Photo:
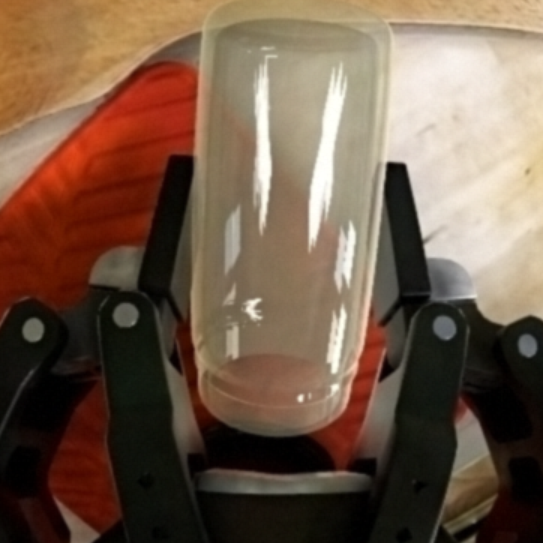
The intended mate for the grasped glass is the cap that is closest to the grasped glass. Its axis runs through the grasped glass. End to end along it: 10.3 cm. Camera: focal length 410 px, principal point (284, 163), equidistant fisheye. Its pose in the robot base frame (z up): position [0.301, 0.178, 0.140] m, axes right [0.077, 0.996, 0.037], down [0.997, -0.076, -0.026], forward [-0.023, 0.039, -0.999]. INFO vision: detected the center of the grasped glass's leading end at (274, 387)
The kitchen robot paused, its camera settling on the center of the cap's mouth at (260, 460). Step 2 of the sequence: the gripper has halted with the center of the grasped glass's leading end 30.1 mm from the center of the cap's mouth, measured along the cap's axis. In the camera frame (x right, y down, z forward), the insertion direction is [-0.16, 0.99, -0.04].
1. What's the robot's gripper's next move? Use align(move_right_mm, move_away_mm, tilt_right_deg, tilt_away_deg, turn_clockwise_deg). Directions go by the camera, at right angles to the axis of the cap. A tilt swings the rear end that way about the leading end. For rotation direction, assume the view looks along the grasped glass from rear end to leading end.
align(-0.1, 0.5, 5, 8, 0)
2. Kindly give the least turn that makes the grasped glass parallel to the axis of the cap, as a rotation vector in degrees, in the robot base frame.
[-2, -8, -6]
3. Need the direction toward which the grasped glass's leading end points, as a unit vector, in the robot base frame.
[0.98, -0.14, -0.13]
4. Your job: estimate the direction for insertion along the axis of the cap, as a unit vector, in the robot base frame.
[0.97, -0.23, 0.01]
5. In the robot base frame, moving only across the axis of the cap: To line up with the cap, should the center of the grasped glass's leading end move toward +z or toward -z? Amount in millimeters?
0 mm
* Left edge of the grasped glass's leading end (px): (201, 377)
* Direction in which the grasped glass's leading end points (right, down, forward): [-0.07, 0.99, 0.10]
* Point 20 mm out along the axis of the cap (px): (269, 413)
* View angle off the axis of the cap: 51°
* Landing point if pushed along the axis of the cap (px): (260, 461)
